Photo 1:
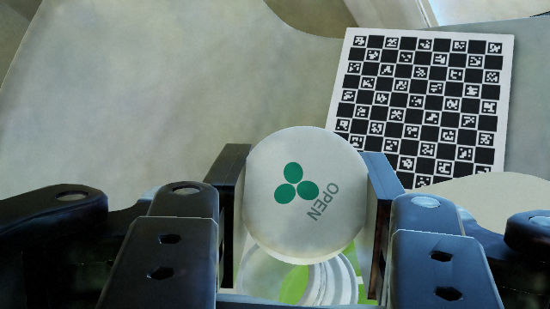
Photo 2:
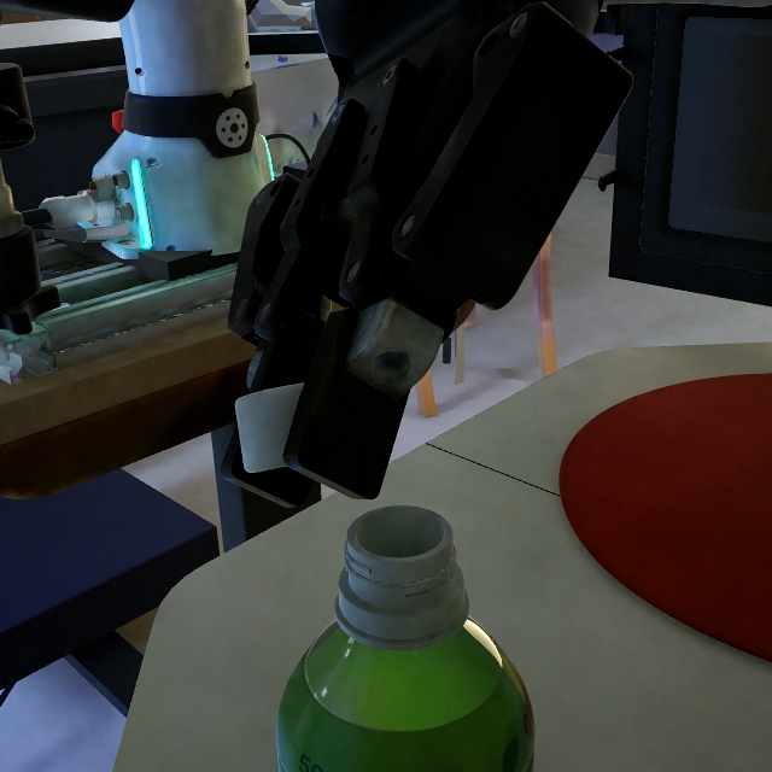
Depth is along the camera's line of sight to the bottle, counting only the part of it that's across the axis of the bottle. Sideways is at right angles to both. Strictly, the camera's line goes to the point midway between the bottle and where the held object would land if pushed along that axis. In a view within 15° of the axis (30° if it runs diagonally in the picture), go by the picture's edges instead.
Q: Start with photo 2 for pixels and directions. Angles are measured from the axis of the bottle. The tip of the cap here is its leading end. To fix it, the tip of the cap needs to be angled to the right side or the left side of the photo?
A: It needs to be angled to the left side.

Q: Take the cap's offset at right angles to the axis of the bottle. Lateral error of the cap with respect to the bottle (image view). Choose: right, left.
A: Left

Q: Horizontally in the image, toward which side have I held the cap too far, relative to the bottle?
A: The left.

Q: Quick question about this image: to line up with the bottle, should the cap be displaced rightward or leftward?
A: It should be displaced rightward.

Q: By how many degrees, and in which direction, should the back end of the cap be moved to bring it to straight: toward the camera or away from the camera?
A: 29.0°, toward the camera

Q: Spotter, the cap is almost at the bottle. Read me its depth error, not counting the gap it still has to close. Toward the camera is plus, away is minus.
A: -5.4 mm

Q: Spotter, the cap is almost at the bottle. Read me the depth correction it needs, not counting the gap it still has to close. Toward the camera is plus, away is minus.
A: +5.4 mm

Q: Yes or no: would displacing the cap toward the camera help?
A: Yes
